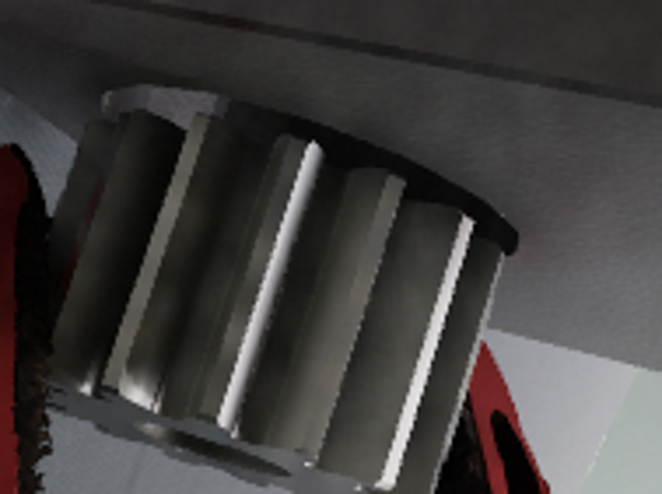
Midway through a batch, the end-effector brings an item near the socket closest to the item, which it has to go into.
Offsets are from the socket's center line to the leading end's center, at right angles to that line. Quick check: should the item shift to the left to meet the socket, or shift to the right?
It should shift to the right.

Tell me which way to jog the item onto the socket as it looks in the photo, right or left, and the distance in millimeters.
Right, 1 millimeter

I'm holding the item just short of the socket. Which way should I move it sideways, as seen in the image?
Right.

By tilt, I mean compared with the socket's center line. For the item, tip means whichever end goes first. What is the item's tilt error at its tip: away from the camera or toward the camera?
The tip is off by 3° away from the camera.

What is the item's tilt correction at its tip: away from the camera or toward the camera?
The tip needs 3° toward the camera.
